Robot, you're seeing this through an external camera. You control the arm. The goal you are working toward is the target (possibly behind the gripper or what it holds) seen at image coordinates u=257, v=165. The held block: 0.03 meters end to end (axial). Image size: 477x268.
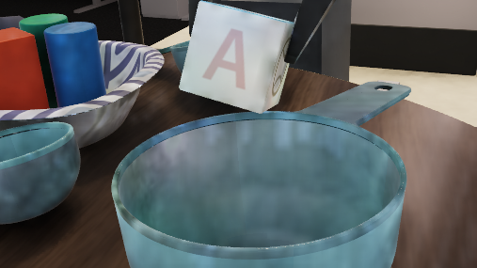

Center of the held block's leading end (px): (230, 97)
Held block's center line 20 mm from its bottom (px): (245, 41)
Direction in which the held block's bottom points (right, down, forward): [-0.24, 0.94, 0.22]
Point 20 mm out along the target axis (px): (254, 106)
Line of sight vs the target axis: 62 deg
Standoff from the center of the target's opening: 12.3 mm
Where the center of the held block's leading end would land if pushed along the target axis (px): (232, 129)
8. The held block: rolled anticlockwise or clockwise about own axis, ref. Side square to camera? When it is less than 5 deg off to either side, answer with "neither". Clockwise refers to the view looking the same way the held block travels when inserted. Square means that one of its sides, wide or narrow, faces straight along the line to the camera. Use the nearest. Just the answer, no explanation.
Clockwise
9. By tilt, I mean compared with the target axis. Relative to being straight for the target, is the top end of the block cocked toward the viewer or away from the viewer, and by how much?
Away from the viewer, 12°
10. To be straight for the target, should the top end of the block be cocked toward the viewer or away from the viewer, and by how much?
Toward the viewer, 12°
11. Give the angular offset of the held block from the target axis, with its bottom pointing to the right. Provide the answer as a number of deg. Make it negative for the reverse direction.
-17
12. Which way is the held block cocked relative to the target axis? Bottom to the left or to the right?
Left
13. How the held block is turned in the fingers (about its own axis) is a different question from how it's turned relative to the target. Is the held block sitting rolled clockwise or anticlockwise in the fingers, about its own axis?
Clockwise
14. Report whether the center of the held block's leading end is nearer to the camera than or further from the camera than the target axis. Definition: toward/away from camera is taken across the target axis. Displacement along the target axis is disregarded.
Further
